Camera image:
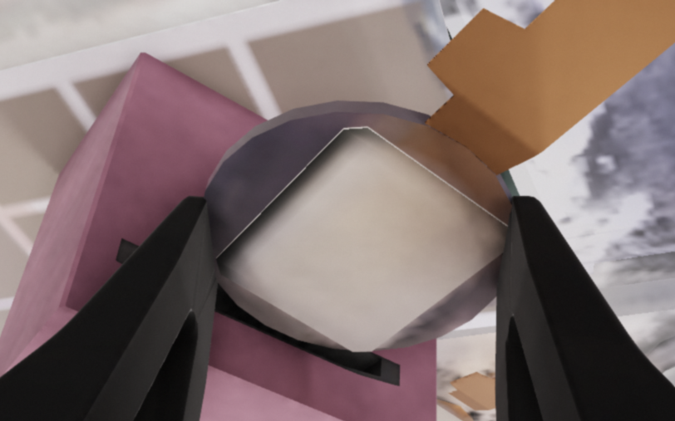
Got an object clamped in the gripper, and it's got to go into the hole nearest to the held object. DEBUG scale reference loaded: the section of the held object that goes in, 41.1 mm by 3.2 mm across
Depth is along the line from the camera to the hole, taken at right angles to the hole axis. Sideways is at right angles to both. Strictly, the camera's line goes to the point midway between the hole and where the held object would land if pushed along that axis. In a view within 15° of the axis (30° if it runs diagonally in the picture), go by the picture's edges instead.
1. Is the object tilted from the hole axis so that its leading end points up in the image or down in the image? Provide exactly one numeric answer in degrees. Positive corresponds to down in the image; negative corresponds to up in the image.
+3
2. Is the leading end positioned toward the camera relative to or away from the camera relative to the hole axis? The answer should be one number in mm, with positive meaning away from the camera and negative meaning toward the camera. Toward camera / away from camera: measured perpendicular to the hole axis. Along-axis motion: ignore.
-2.2
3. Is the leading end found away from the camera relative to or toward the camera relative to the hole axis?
toward
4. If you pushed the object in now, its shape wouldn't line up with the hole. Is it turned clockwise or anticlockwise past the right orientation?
It's turned clockwise past it.
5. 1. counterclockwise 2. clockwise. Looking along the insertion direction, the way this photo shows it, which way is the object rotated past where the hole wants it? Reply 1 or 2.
2
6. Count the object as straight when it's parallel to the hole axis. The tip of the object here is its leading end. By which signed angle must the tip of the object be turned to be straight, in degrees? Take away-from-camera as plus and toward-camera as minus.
+4°
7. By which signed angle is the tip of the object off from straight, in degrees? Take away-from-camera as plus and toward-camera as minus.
-4°
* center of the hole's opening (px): [269, 320]
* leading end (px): [270, 321]
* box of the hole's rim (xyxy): [143, 251, 380, 376]
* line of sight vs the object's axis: 47 degrees
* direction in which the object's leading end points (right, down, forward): [-0.56, 0.54, 0.63]
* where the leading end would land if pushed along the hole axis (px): [261, 328]
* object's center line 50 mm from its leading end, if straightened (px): [515, 123]
